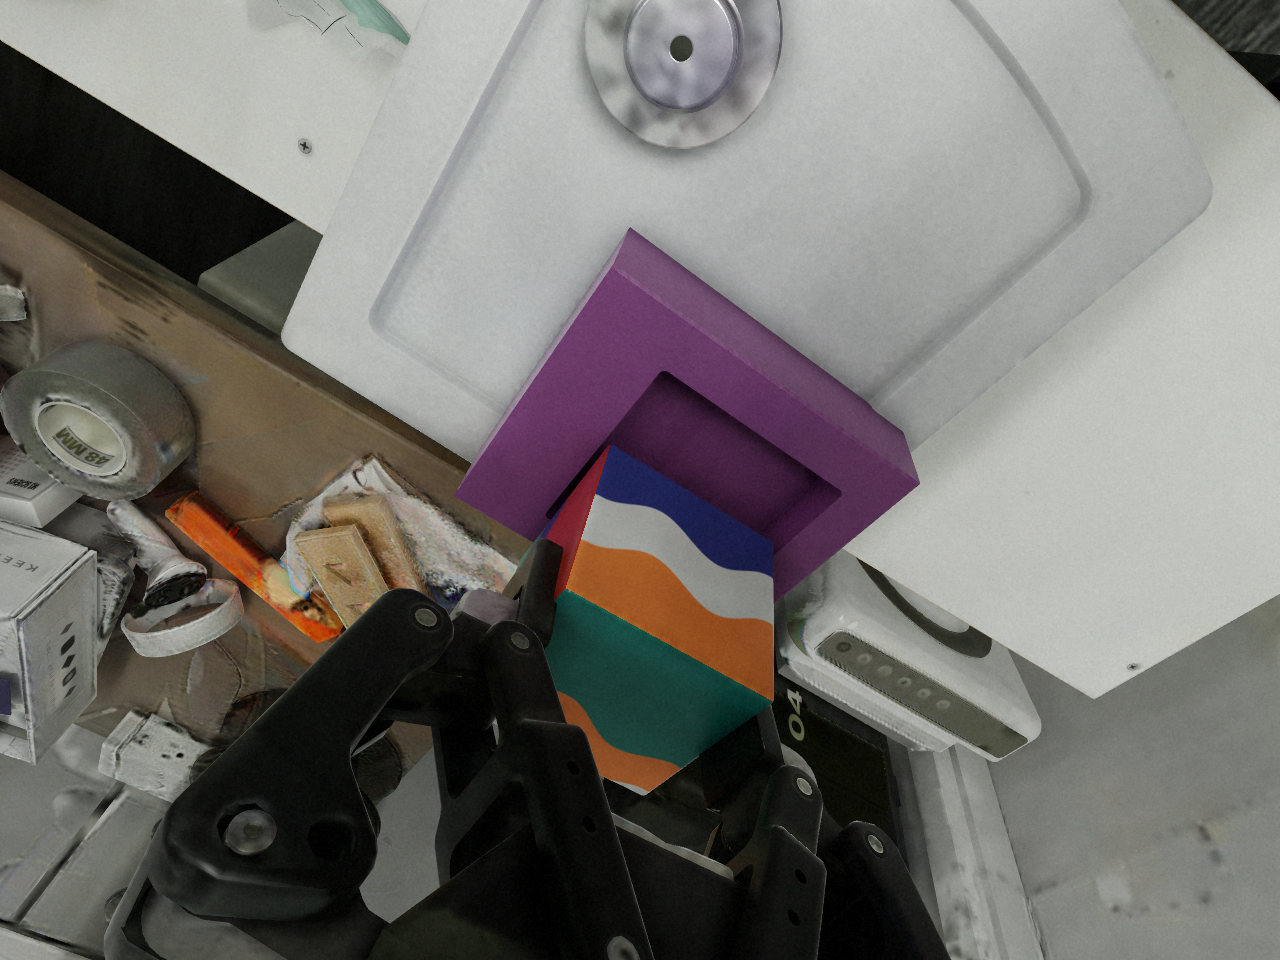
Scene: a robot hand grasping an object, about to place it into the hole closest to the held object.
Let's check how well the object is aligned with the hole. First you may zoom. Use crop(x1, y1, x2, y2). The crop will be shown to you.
crop(280, 190, 980, 890)
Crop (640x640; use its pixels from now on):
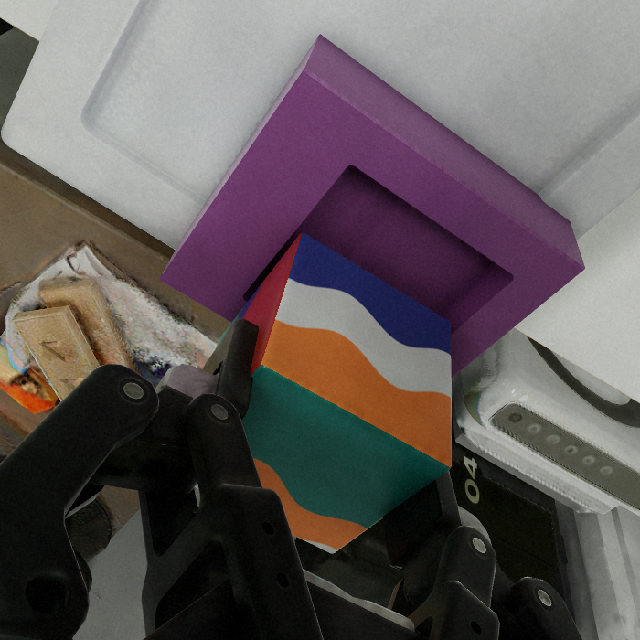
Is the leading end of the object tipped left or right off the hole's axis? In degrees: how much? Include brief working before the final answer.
Leading end at (330, 329)
50 mm back along its center line: (305, 451)
If it were straight, that would be at (309, 449)
The difference has a component of 3.6 px left
At about 3.67 px/mm, that's 3.6 / 3.67 = 1.0 mm
Its back end leans asin(1.0 / 50) = 1° that way, so its leading end points right
=> 1° right
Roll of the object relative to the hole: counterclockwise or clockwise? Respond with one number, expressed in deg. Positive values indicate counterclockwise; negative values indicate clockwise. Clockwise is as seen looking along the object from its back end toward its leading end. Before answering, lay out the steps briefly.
Across its leading end, its midline runs from (257, 287) to (400, 369)
Matched to the hole, that would run from (258, 285) to (398, 370)
So it's rolled about 2° counterclockwise
=> 2
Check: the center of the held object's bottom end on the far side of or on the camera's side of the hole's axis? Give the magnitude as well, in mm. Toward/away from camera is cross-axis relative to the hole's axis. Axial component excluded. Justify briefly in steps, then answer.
Leading end at (330, 329), hole at (372, 287)
Gap along the axis ≈ 1.8 mm
Pushed straight in, it lands at (331, 325)
Its miss has a component of 43.6 px away from the camera
Scale that way ≈ 2.38 px/mm
Offset = 43.6 / 2.38 = 18.3 mm
=> 18.3 mm to the far side
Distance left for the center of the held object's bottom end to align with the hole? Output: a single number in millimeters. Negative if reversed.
-11.5
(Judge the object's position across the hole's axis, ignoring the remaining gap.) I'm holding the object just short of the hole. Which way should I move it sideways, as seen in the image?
Right.
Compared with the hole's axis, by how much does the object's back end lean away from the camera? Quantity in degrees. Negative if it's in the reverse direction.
1
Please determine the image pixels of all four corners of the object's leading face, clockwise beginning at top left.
(302, 229), (452, 320), (354, 411), (218, 337)
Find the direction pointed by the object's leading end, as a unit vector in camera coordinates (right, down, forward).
[0.14, -0.59, 0.79]
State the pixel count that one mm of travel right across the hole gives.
3.2
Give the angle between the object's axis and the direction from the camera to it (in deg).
43
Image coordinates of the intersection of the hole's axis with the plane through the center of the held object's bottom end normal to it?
(372, 291)
